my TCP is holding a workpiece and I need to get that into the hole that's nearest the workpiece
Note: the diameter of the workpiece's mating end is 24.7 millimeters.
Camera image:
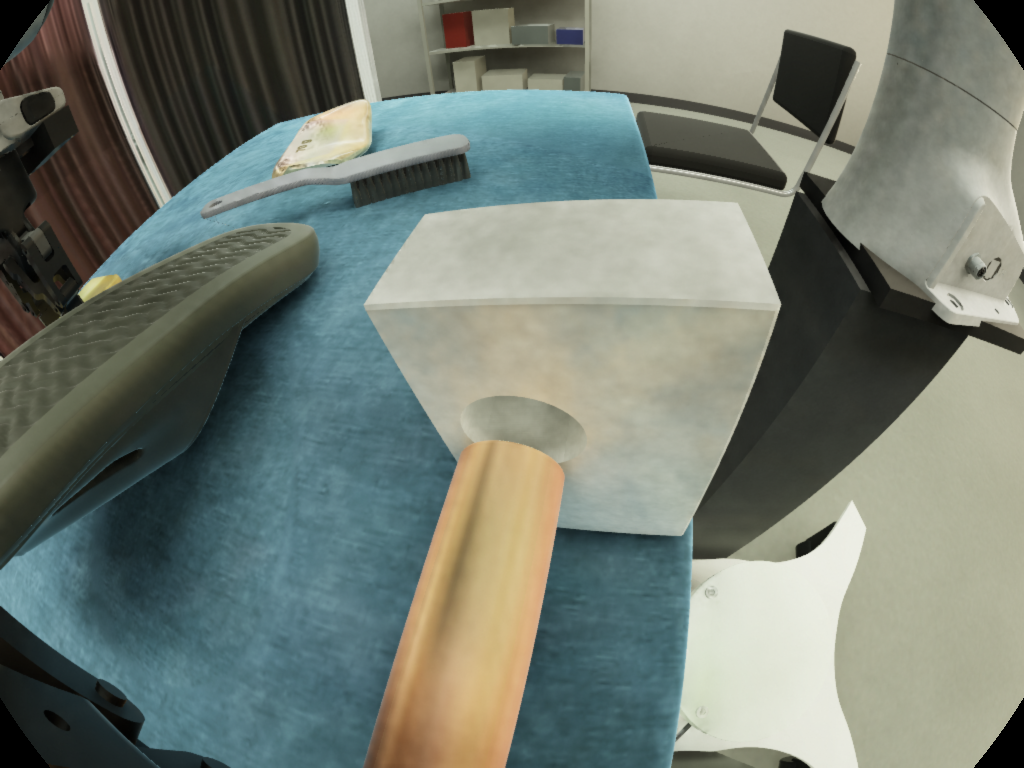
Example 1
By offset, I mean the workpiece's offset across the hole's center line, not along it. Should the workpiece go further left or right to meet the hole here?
right

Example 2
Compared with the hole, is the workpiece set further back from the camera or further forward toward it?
Further back

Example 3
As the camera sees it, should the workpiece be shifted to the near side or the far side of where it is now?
the near side

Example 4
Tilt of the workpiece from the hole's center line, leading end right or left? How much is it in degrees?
right, 1°

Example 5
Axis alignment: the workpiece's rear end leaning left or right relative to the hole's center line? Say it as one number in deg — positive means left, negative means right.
1

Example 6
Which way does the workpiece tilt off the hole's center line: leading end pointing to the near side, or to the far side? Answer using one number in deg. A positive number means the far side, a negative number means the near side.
2
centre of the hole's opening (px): [522, 434]
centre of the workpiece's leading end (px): [512, 467]
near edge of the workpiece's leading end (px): [518, 441]
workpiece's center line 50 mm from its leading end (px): [455, 688]
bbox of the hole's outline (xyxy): [460, 395, 586, 464]
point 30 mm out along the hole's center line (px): [488, 583]
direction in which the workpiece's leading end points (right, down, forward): [0.21, -0.76, 0.61]

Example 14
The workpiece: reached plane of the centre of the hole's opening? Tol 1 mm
yes
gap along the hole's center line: 0.8 mm
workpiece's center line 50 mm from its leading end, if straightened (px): [459, 688]
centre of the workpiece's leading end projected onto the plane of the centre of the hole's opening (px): [512, 464]
